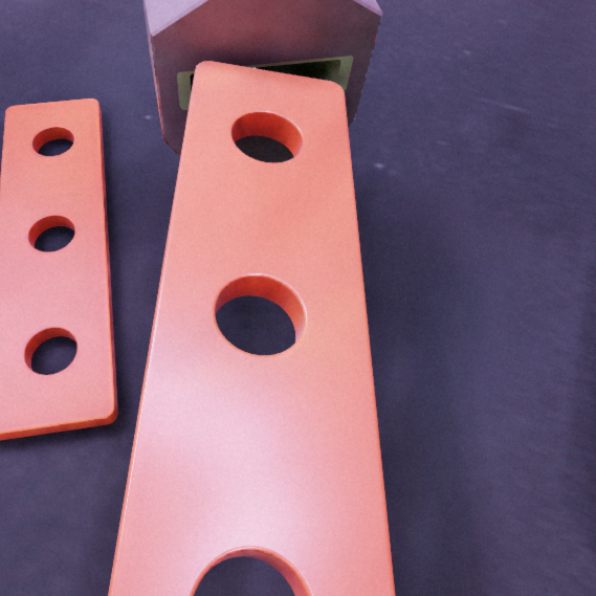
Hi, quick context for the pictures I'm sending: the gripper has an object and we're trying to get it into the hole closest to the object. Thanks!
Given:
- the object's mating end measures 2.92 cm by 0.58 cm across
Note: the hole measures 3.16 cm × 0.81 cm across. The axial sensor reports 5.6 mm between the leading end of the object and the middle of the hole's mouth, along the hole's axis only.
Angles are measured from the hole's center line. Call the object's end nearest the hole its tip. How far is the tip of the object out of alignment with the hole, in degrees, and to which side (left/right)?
12 degrees, right

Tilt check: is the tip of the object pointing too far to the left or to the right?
right

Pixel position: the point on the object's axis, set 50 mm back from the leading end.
(260, 296)

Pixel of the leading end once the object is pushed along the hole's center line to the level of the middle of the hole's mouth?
(262, 64)

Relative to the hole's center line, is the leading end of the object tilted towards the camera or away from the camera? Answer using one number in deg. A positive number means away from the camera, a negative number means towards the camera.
6

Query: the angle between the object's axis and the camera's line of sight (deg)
36°

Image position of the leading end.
(268, 82)

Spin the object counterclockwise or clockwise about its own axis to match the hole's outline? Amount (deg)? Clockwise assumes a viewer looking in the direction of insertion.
Counterclockwise, 7°

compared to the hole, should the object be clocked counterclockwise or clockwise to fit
counterclockwise

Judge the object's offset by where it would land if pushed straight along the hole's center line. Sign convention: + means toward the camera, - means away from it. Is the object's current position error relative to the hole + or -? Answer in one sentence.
The error is +.

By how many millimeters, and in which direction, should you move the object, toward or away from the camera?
4.7 mm away from the camera

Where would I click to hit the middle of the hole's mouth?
(265, 83)

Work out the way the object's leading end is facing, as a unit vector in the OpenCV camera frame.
[0.05, -0.84, 0.54]

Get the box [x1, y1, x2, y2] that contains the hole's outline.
[189, 59, 341, 106]
